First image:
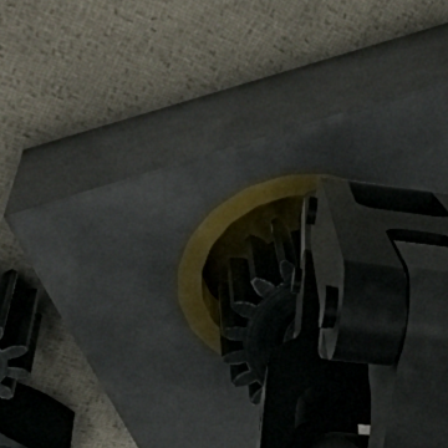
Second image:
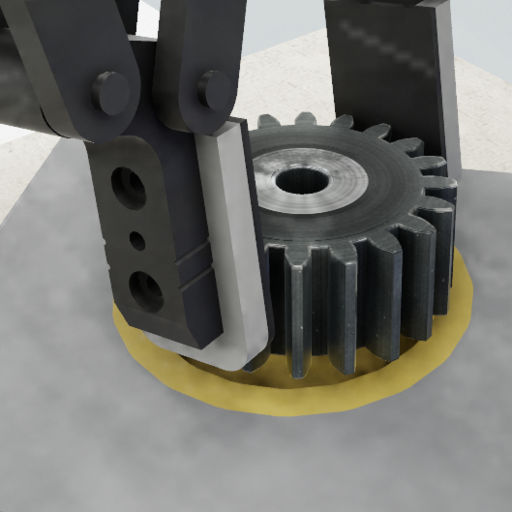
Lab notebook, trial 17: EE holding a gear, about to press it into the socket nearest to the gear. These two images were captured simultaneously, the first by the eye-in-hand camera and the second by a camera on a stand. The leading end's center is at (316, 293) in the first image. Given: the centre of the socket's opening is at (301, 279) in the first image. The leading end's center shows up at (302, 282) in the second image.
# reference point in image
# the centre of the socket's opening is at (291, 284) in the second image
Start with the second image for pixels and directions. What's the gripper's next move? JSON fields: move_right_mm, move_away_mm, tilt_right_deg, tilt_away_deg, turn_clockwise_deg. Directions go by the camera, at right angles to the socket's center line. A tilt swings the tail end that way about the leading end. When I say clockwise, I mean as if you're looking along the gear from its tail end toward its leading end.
{"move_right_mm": -1.9, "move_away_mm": 3.8, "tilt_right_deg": -1, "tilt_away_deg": -4, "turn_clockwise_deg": 0}
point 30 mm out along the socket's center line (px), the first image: (319, 356)
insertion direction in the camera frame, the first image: [-0.23, -0.50, 0.83]
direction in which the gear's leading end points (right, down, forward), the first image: [-0.22, -0.44, 0.87]
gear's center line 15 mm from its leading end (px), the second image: (302, 206)
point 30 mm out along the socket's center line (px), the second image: (286, 137)
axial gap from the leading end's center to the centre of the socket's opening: 3.3 mm
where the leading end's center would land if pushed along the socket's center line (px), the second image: (303, 298)
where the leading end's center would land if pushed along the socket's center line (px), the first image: (314, 285)

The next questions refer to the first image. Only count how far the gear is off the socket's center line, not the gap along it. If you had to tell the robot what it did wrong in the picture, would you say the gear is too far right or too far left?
I'd say it's too far right.

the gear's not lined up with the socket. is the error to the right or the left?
to the right
